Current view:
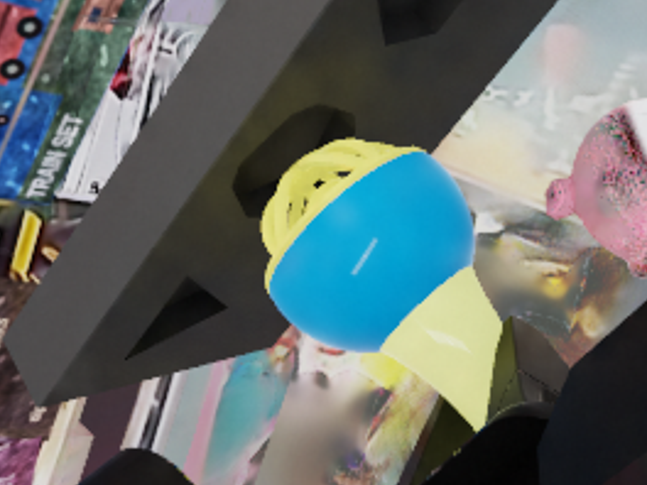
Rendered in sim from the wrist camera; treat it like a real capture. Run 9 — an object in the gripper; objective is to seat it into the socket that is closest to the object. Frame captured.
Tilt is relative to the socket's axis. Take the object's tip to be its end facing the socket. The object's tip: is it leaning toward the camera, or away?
toward
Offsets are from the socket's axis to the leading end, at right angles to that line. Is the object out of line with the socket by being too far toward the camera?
Yes
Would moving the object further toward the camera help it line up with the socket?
No
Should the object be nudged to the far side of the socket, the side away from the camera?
Yes
